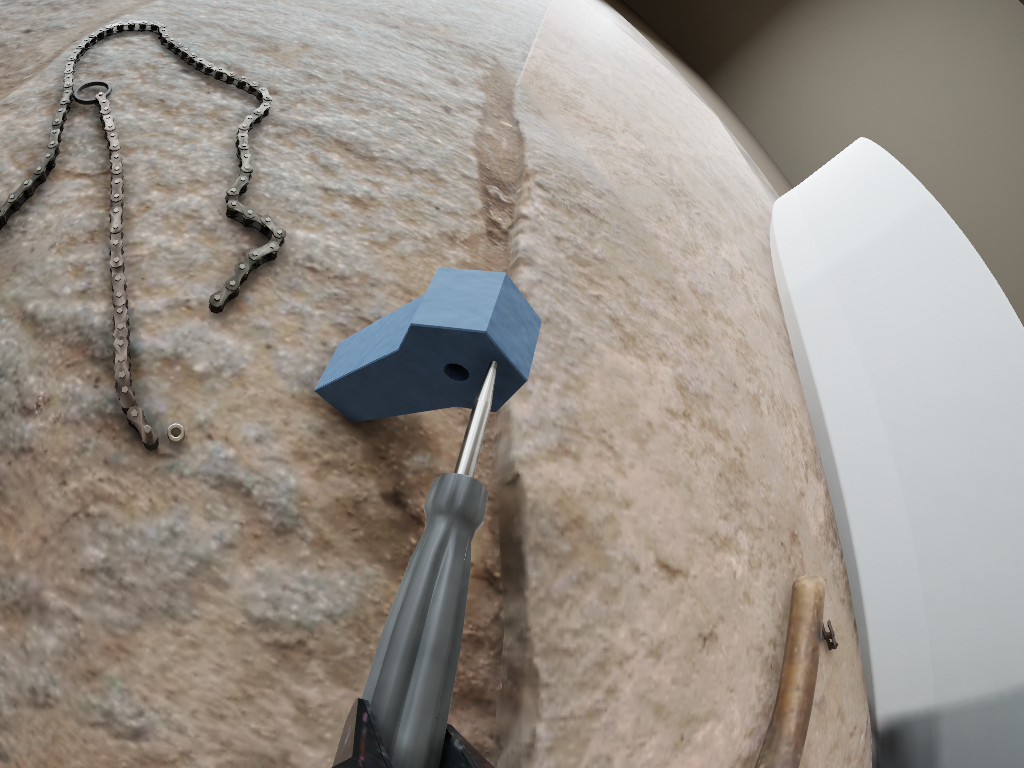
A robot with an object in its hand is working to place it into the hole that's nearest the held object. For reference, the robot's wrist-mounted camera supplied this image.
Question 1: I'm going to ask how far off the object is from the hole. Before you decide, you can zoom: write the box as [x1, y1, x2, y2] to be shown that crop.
[410, 290, 610, 490]
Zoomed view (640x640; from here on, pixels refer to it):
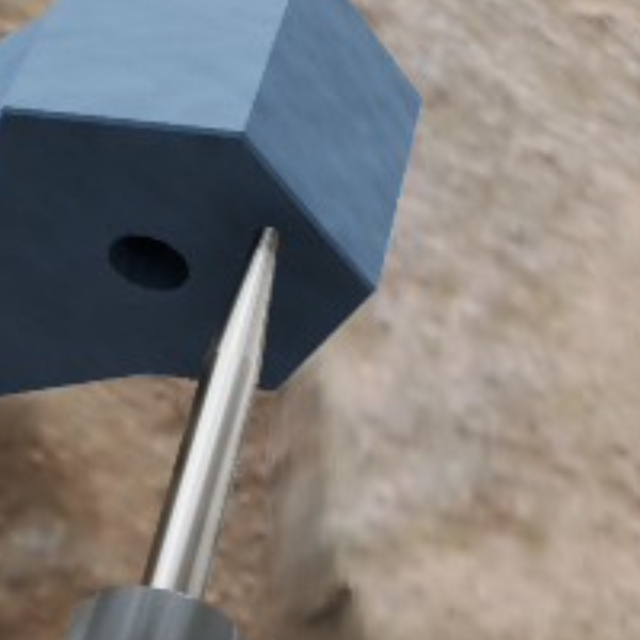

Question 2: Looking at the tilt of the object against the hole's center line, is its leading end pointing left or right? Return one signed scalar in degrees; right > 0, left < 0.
-1

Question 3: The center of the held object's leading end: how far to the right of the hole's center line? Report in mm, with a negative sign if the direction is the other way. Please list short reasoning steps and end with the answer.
Leading end at [268, 232], hole at [148, 263]
Gap along the axis ≈ 1.4 mm
Pushed straight in, it lands at [271, 223]
Its miss has a component of 104.0 px right
Scale that way ≈ 8.56 px/mm
Offset = 104.0 / 8.56 = 12.1 mm
Answer: 12.1

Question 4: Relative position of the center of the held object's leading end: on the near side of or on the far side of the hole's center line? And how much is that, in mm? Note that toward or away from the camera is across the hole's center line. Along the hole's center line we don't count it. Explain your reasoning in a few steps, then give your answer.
Leading end at [268, 232], hole at [148, 263]
Gap along the axis ≈ 1.4 mm
Pushed straight in, it lands at [271, 223]
Its miss has a component of 76.8 px to the near side
Scale that way ≈ 5.22 px/mm
Offset = 76.8 / 5.22 = 14.7 mm
Answer: 14.7 mm to the near side

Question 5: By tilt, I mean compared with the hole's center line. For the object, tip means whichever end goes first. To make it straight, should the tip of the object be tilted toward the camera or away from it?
The tip should be tilted 6° toward the camera.

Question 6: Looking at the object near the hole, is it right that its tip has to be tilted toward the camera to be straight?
Yes

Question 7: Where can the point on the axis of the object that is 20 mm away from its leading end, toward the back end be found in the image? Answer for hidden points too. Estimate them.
[233, 365]

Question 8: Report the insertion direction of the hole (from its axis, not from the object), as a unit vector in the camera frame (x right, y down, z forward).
[0.20, -0.78, 0.60]

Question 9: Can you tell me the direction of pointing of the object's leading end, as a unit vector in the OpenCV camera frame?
[0.16, -0.71, 0.68]

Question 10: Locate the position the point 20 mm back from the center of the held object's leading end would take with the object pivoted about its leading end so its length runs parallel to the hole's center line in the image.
[225, 376]

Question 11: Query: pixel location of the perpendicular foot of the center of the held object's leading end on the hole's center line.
[145, 272]
